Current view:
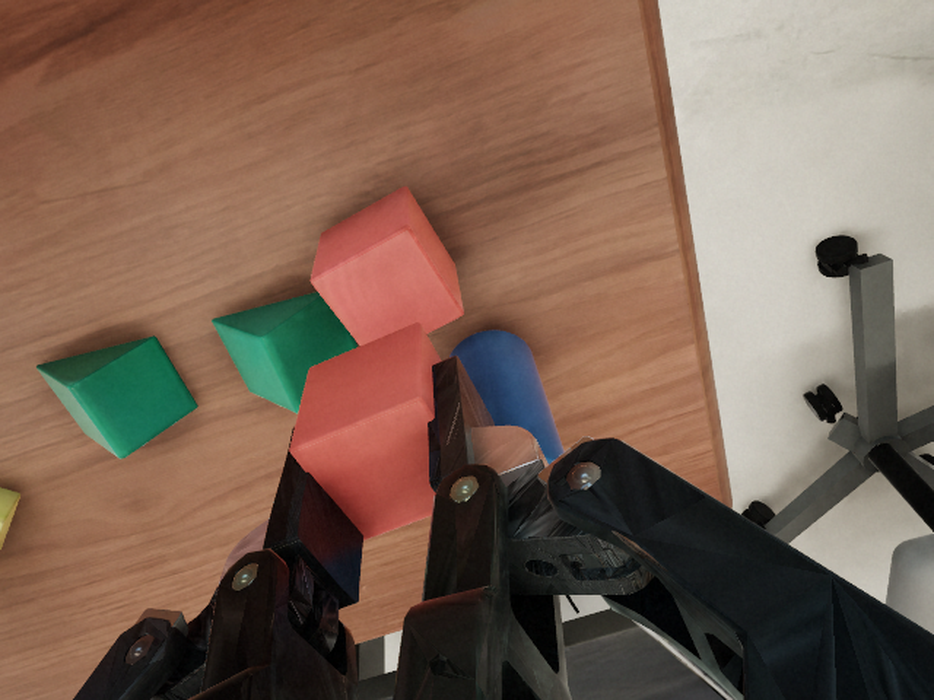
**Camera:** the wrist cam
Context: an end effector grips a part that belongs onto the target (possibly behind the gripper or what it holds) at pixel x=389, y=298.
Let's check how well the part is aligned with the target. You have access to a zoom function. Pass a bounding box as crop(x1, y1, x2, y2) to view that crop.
crop(170, 120, 620, 570)
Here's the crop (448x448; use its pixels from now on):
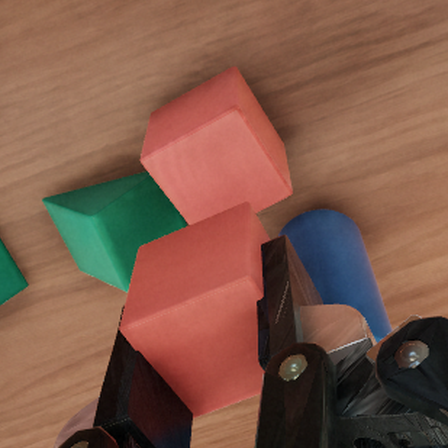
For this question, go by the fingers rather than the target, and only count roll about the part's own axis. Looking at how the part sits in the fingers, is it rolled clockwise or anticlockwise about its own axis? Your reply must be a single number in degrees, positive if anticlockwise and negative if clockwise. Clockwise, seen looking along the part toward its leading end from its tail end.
-2
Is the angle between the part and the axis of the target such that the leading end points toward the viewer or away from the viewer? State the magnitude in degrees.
1 deg away
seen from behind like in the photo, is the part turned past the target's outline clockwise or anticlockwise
clockwise
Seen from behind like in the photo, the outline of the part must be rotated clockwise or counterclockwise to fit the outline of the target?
counterclockwise
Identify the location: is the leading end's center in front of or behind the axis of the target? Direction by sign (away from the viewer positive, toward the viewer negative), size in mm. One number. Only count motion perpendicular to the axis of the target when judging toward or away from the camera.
11.9
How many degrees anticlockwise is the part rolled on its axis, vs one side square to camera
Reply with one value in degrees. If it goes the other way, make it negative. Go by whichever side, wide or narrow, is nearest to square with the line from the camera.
27
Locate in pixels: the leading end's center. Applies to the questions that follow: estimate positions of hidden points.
(221, 269)
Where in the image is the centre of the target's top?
(218, 178)
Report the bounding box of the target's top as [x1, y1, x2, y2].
[137, 104, 295, 243]
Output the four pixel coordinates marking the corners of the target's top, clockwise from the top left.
(137, 160), (237, 104), (295, 194), (201, 243)
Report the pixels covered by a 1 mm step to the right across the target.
3.9
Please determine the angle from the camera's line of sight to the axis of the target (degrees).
29
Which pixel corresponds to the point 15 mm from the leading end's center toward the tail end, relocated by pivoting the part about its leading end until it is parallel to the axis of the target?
(221, 310)
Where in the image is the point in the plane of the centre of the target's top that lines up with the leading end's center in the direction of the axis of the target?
(221, 217)
